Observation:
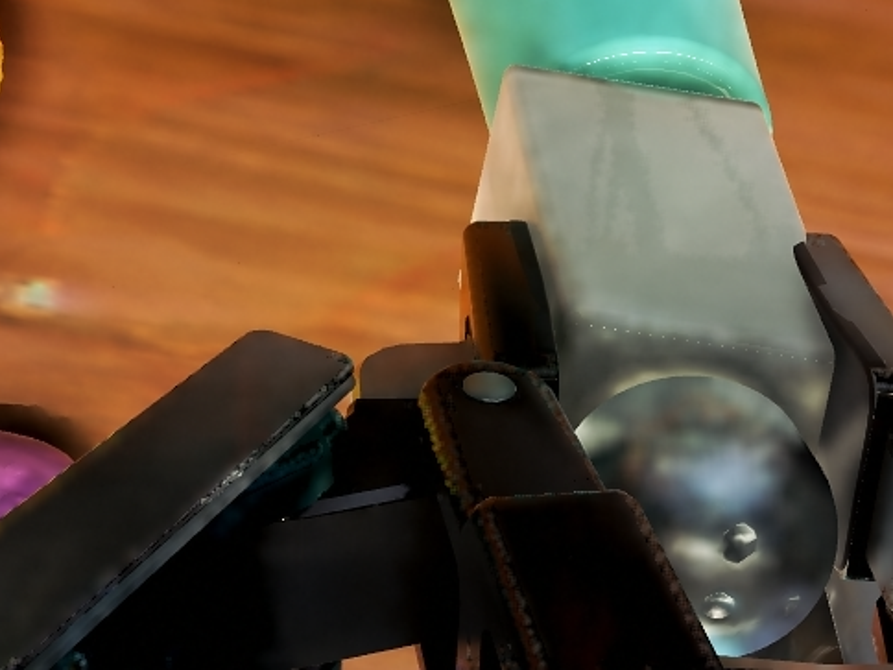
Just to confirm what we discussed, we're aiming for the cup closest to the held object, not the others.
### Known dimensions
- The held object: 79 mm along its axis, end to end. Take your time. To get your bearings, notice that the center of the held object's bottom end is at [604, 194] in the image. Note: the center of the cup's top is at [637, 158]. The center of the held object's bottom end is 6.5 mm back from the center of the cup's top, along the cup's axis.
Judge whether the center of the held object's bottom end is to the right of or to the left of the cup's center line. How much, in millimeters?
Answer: left, 5.6 mm
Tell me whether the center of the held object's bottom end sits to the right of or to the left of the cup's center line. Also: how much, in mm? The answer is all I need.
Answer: left, 5.6 mm
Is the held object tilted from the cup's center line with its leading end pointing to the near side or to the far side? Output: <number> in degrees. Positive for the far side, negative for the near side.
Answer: 12
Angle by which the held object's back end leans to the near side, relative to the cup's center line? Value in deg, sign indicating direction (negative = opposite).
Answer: 12
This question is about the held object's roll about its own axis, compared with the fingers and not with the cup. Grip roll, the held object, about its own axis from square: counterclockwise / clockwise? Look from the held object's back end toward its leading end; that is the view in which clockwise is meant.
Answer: clockwise
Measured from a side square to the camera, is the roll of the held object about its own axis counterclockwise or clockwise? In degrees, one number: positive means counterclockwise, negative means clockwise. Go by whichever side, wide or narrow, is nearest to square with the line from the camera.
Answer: -27
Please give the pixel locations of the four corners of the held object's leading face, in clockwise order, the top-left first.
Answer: [505, 59], [763, 100], [696, 320], [456, 282]
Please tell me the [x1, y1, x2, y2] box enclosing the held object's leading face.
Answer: [456, 59, 763, 320]
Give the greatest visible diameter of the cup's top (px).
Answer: 270 px
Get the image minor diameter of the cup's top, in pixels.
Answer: 208 px
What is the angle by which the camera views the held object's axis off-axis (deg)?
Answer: 28°
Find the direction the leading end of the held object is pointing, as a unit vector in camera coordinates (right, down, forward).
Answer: [0.06, -0.42, 0.90]
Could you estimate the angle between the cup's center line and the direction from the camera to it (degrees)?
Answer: 39°
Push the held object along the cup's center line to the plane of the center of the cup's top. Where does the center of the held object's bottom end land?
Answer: [597, 166]
